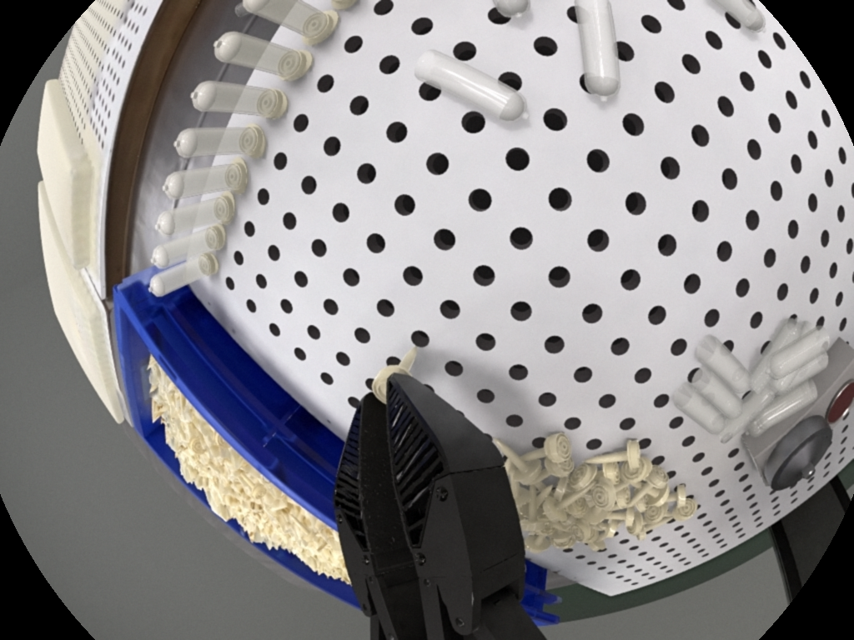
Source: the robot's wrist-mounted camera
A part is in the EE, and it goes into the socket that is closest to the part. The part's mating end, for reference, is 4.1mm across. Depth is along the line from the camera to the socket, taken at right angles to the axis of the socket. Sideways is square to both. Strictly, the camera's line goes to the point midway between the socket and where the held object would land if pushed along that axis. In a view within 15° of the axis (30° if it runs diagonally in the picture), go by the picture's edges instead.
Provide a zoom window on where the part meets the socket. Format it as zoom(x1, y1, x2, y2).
zoom(370, 300, 470, 400)
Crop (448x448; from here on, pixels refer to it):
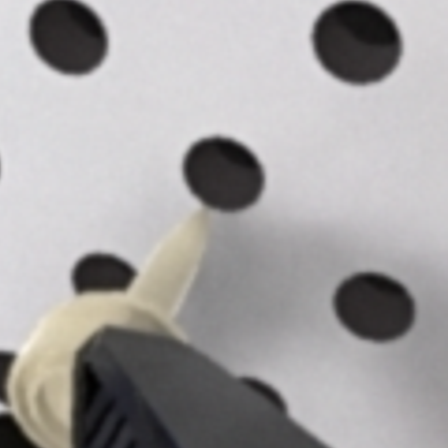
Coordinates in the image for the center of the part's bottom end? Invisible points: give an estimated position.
(209, 204)
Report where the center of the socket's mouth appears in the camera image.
(223, 174)
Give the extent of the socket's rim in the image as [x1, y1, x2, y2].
[182, 135, 264, 211]
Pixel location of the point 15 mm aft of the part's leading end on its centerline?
(166, 277)
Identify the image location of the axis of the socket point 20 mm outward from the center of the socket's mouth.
(166, 262)
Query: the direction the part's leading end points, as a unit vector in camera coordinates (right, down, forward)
[0.29, -0.47, 0.83]
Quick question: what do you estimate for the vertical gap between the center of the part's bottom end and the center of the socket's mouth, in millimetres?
3 mm
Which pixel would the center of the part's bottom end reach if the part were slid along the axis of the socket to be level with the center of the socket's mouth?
(216, 192)
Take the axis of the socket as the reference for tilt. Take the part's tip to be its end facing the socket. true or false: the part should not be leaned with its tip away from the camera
false
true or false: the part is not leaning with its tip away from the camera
true
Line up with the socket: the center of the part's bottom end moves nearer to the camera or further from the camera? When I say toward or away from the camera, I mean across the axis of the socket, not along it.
nearer
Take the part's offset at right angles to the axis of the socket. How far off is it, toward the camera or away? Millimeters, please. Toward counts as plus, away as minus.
-3 mm
